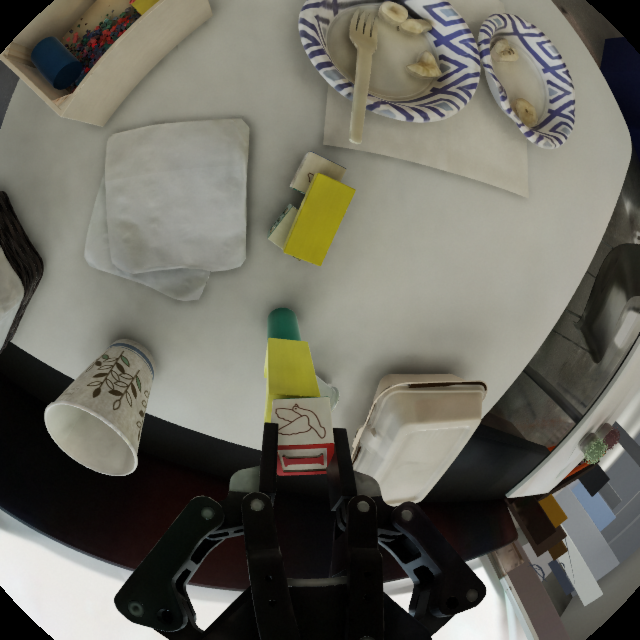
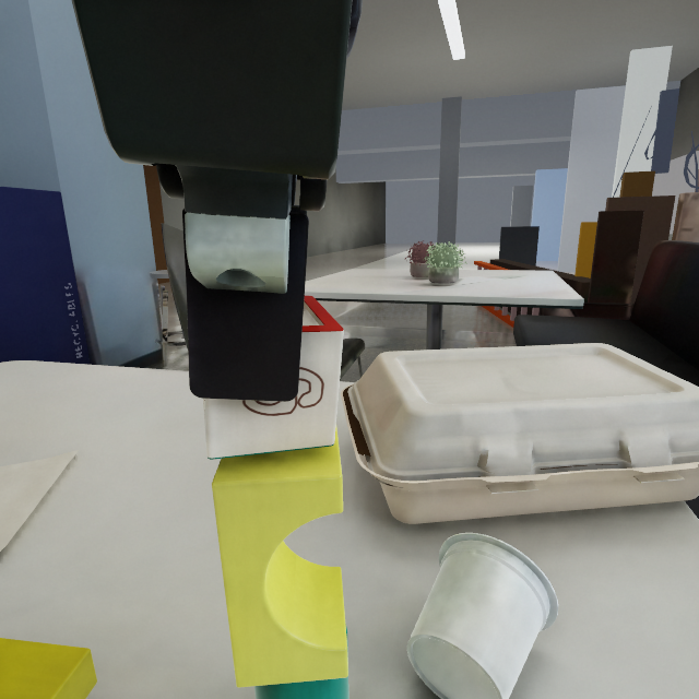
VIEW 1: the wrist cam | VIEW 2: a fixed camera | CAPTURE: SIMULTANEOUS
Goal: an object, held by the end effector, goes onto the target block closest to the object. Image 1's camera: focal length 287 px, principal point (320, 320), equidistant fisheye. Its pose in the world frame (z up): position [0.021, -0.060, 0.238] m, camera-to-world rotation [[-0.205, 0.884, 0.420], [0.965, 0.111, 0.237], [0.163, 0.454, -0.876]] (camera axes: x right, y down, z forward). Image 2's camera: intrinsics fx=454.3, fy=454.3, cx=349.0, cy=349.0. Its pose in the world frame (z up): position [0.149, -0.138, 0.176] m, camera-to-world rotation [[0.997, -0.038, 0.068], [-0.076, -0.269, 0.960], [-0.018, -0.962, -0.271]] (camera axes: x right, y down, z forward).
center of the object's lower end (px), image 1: (302, 415)
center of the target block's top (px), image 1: (291, 414)
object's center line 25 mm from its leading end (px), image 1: (303, 453)
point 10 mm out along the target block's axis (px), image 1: (293, 427)
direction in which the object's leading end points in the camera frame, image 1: [-0.05, -0.52, 0.85]
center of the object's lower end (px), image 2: (264, 421)
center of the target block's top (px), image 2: (281, 447)
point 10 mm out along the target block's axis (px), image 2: (279, 410)
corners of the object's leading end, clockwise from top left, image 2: (202, 399), (306, 391), (335, 446), (207, 460)
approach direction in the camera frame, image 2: [0.02, 0.96, 0.27]
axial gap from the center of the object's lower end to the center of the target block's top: 5.1 mm
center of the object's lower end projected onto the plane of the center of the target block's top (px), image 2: (265, 438)
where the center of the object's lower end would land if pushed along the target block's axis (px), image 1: (301, 409)

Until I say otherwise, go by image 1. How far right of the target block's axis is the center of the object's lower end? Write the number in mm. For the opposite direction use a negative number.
6.2

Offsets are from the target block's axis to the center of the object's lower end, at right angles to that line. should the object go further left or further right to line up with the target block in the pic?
further left

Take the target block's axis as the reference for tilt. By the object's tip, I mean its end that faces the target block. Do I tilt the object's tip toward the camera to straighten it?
No.

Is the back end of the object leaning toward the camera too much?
No

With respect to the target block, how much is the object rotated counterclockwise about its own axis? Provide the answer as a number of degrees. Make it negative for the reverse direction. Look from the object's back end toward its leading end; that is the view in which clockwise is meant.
14

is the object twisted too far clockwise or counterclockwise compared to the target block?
counterclockwise

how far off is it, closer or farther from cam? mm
closer, 3.0 mm

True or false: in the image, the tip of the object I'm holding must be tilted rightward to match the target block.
False

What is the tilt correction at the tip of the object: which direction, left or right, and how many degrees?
Left, 7°

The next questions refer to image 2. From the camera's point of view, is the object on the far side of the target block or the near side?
The far side

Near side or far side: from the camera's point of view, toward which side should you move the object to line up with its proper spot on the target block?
Near side
